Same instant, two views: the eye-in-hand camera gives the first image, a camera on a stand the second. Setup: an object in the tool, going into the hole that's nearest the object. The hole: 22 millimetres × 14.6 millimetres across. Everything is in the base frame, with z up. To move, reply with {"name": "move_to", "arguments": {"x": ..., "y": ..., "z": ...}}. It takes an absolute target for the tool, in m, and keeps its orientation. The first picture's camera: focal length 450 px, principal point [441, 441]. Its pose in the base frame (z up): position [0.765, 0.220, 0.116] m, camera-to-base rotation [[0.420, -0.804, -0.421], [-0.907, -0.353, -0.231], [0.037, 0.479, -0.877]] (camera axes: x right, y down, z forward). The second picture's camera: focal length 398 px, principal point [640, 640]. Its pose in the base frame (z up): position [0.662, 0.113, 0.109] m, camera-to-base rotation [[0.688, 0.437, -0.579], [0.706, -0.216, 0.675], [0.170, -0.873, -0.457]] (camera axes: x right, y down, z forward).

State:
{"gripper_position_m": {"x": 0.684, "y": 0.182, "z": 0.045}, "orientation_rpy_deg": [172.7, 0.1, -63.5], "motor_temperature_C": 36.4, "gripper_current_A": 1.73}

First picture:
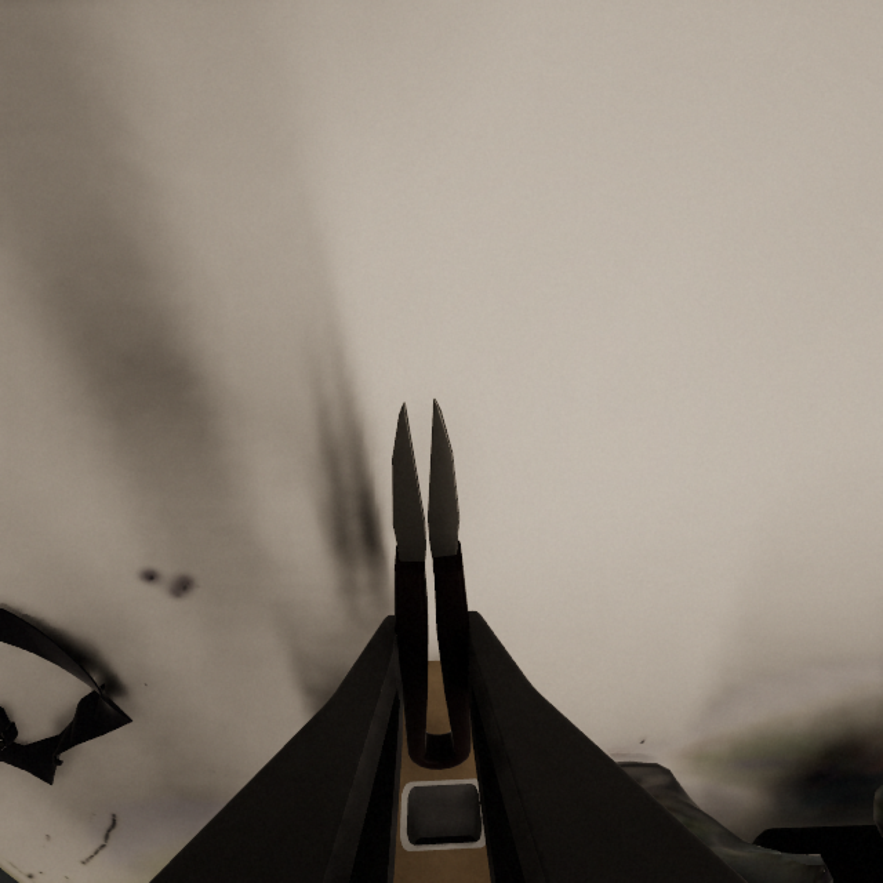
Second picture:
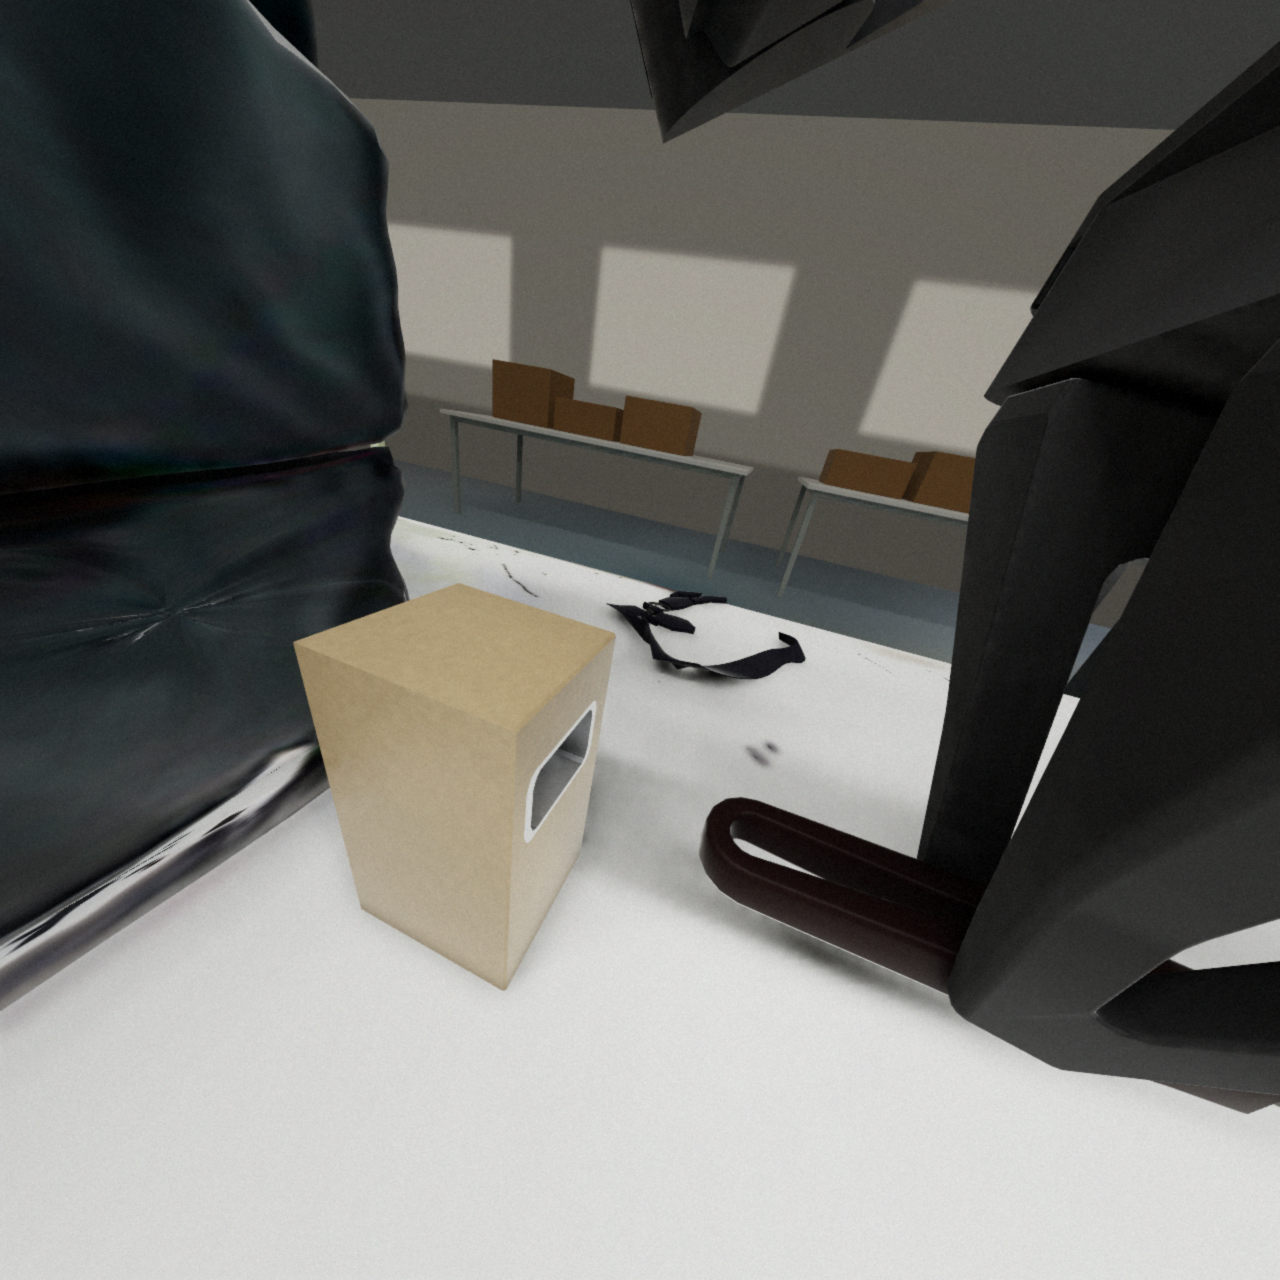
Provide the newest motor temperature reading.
36.4 C
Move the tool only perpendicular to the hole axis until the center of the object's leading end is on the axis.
{"name": "move_to", "arguments": {"x": 0.684, "y": 0.182, "z": 0.047}}
